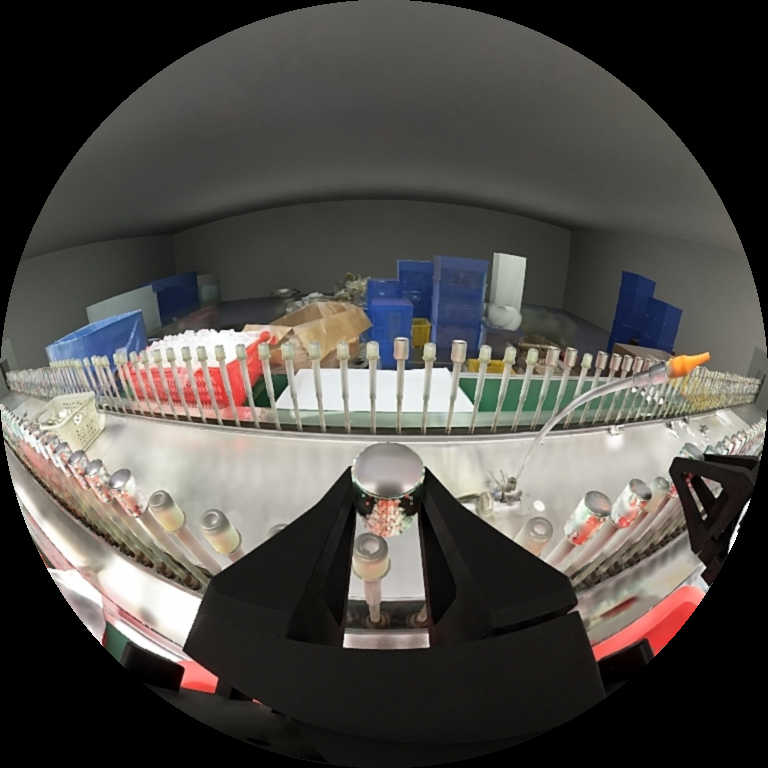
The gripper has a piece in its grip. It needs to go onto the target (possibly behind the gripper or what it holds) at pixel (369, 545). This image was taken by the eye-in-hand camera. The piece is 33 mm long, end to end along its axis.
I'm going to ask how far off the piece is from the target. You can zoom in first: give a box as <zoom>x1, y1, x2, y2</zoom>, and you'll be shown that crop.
<zoom>290, 420, 480, 610</zoom>
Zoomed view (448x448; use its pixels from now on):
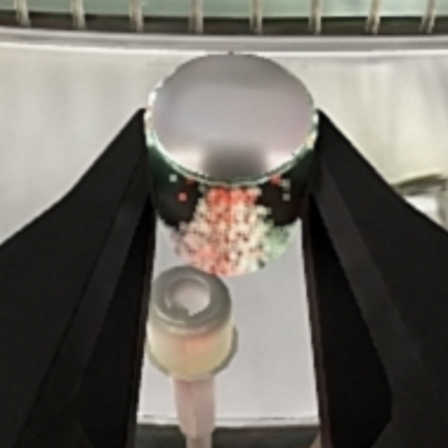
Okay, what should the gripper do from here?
Tilt the piece's top 7 degrees away from the camera, pivoting on its lower end. Shift the piece 8.5 mm left. Then guide it straight on.
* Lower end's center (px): [228, 213]
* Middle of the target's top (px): [187, 295]
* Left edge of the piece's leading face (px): [159, 213]
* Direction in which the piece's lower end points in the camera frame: [-0.01, 0.82, 0.57]
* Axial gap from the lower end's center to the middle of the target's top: 34.9 mm
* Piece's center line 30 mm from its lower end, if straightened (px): [232, 102]
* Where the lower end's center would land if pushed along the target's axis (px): [225, 296]
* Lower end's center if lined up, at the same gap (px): [182, 211]
